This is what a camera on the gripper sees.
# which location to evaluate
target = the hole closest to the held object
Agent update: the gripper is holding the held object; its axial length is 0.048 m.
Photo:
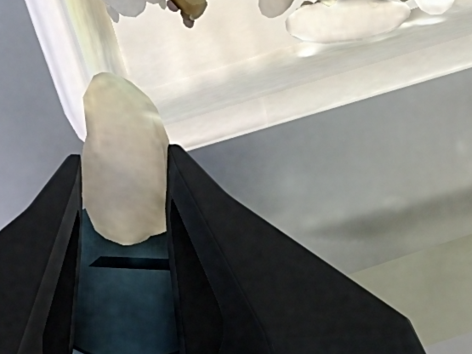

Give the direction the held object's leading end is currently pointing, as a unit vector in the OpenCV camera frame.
[0.09, 0.93, 0.36]

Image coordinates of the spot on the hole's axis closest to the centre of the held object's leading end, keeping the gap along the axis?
(136, 257)

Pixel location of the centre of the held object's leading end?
(133, 244)

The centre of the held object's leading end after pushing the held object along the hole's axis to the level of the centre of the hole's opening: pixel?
(133, 249)

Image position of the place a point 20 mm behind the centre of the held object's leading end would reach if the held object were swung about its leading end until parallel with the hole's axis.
(125, 193)

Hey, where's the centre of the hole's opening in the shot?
(136, 263)

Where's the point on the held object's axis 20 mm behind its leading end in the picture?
(125, 178)

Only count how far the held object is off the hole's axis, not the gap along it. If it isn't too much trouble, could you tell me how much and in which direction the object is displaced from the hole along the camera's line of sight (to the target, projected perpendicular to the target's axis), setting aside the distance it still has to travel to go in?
5.1 mm away from the camera

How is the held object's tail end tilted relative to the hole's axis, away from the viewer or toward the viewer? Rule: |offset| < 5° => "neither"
away

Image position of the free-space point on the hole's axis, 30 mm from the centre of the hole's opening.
(125, 184)

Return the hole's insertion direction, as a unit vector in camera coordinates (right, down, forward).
[0.07, 0.72, 0.69]

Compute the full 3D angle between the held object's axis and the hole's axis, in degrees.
22
